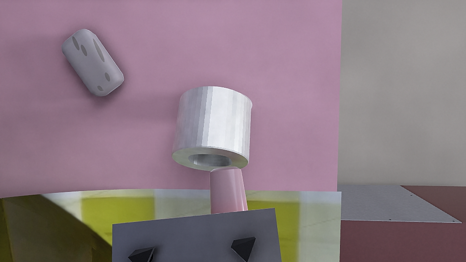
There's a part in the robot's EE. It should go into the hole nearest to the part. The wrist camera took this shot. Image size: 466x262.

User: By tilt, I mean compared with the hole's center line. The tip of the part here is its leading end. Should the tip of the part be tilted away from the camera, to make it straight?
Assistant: Yes
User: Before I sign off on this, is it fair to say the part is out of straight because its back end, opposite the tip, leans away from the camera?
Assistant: Yes
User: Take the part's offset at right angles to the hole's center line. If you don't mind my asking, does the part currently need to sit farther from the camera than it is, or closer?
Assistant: farther
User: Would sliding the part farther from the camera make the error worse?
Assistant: No
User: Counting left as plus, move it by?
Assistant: 7.8 mm
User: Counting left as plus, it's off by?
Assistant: -7.8 mm
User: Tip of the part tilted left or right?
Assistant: Left
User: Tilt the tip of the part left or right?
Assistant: Right
